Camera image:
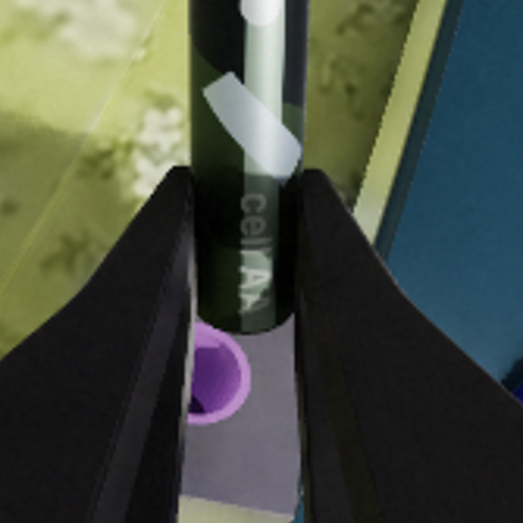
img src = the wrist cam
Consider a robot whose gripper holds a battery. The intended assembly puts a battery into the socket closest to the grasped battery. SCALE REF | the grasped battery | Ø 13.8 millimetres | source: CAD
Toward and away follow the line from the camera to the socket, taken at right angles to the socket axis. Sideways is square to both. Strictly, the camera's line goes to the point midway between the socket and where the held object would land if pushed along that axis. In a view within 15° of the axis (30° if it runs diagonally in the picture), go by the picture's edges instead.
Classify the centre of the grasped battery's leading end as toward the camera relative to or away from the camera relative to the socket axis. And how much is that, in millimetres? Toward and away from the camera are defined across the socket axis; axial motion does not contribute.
5.2 mm toward

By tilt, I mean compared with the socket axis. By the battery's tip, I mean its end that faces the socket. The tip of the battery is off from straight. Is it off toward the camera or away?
toward

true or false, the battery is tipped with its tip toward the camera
true

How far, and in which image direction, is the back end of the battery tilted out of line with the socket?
21° to the left

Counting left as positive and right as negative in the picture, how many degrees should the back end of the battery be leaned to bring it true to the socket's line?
-21°
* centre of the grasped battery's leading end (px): [244, 312]
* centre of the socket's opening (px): [195, 372]
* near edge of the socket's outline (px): [173, 408]
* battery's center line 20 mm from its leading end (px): [246, 189]
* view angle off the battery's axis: 51°
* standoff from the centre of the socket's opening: 36.1 mm
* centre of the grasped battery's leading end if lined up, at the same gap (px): [246, 278]
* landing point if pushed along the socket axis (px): [192, 401]
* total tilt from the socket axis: 28°
